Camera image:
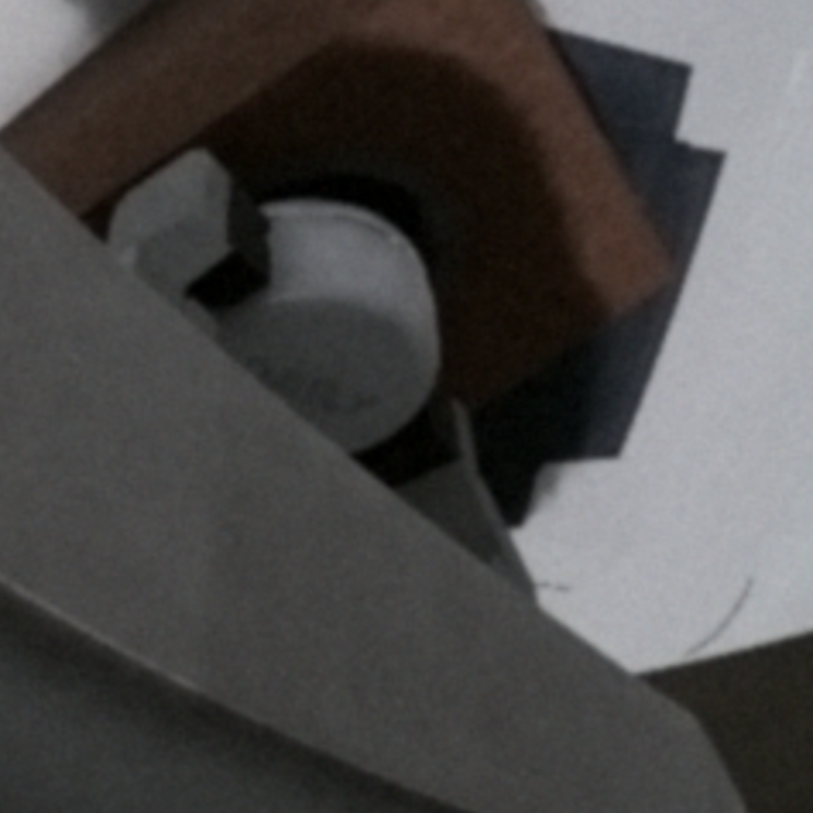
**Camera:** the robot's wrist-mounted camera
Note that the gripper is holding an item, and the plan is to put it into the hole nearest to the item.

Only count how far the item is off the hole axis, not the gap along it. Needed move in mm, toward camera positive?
-9.8 mm
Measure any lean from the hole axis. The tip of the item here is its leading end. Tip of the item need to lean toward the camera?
Yes
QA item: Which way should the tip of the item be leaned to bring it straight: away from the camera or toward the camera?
The tip should be leaned 6° toward the camera.
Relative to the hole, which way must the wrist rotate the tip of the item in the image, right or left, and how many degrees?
Left, 8 degrees
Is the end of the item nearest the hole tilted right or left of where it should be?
right
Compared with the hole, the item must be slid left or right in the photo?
Right
